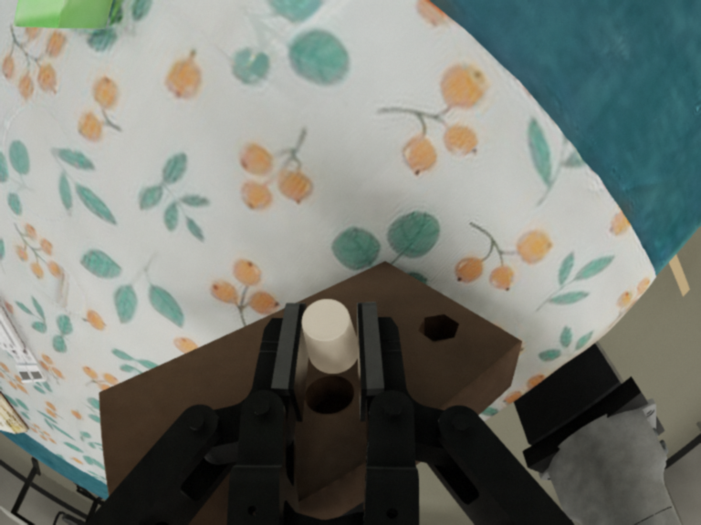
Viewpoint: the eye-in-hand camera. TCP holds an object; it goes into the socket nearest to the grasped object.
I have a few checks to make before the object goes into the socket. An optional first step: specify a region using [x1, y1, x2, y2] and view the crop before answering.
[250, 240, 490, 480]
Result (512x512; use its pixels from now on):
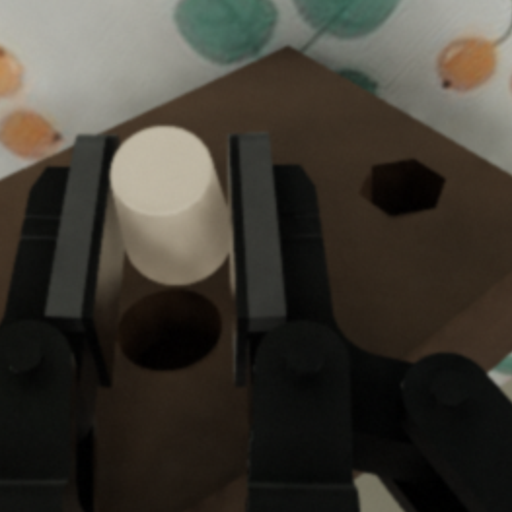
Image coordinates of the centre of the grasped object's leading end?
[178, 234]
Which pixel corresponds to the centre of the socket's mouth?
[169, 328]
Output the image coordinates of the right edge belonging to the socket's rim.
[220, 316]
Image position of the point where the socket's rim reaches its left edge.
[117, 339]
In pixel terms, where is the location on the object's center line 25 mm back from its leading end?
[161, 174]
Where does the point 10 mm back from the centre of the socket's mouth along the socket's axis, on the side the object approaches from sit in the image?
[160, 297]
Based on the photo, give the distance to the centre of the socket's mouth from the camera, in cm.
16.2 cm
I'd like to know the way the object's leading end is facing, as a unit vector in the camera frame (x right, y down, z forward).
[0.06, 0.59, 0.81]
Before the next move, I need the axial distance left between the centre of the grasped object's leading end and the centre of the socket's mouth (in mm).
27.0 mm
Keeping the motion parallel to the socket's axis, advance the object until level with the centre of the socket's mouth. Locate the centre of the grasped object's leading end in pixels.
[198, 325]
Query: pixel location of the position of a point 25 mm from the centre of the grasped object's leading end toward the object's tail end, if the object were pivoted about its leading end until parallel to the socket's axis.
[155, 126]
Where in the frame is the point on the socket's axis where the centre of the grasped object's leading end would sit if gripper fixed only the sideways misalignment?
[145, 237]
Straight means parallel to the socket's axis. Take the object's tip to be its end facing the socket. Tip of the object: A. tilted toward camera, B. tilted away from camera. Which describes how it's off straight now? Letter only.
B
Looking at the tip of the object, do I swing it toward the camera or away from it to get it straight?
Toward
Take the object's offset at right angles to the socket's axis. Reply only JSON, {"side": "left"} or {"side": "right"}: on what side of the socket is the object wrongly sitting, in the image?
{"side": "right"}
